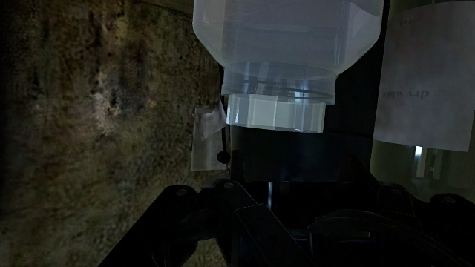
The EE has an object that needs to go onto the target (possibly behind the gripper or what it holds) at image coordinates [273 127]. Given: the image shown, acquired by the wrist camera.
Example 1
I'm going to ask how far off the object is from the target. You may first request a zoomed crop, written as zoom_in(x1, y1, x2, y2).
zoom_in(180, 7, 440, 267)
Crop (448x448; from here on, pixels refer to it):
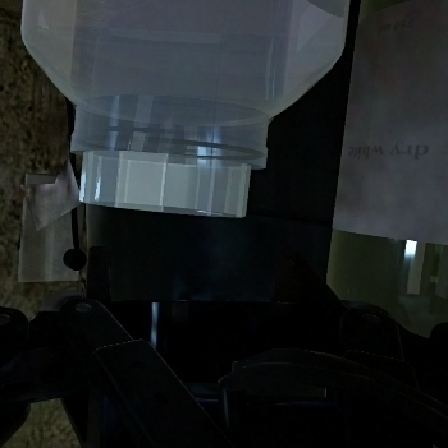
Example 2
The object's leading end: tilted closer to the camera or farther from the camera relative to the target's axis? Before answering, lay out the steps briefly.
Leading end at (201, 302)
10 mm back along its center line: (202, 337)
If it were straight, that would be at (198, 335)
The difference has a component of 2.2 px closer to the camera
At about 0.96 px/mm, that's 2.2 / 0.96 = 2.3 mm
Its back end leans asin(2.3 / 10) = 13° that way, so its leading end points farther from the camera
=> Farther
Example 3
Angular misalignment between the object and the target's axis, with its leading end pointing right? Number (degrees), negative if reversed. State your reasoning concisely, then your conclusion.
Leading end at (201, 302)
10 mm back along its center line: (202, 337)
If it were straight, that would be at (198, 335)
The difference has a component of 3.8 px right
At about 3.48 px/mm, that's 3.8 / 3.48 = 1.1 mm
Its back end leans asin(1.1 / 10) = 6° that way, so its leading end points left
=> -6
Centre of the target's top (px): (161, 208)
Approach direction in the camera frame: [0.09, -0.99, -0.07]
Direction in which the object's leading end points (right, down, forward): [0.02, -0.98, 0.18]
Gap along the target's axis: 26.6 mm
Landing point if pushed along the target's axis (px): (211, 213)
